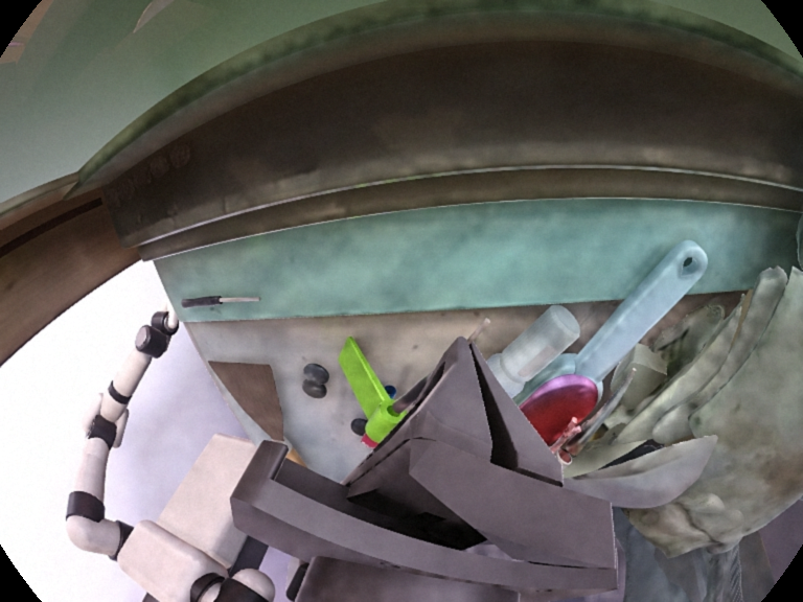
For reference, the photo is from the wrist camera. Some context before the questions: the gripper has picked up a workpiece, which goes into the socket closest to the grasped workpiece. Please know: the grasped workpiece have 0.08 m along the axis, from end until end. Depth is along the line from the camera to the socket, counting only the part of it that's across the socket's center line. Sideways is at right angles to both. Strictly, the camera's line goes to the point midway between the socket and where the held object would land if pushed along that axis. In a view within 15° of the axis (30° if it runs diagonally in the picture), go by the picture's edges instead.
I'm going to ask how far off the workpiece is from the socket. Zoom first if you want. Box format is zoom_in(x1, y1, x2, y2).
zoom_in(350, 350, 460, 460)
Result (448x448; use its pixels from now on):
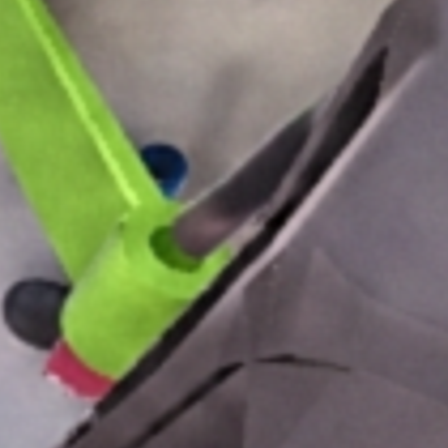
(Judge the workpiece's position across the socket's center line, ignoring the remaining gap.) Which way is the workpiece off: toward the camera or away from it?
Toward the camera, 4.8 mm.
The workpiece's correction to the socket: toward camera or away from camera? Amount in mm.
Away from camera, 4.8 mm.
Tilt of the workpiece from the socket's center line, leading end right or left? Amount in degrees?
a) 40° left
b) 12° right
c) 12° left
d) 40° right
c
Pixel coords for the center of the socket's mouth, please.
(177, 248)
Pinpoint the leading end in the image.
(193, 234)
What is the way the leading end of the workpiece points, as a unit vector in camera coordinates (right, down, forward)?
[-0.54, 0.61, 0.58]
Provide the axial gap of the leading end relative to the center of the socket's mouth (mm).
9.5
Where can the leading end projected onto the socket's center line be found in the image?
(204, 212)
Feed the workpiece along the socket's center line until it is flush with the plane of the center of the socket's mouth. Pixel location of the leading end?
(166, 270)
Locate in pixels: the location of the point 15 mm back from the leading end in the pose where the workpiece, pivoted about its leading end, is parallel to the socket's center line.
(240, 172)
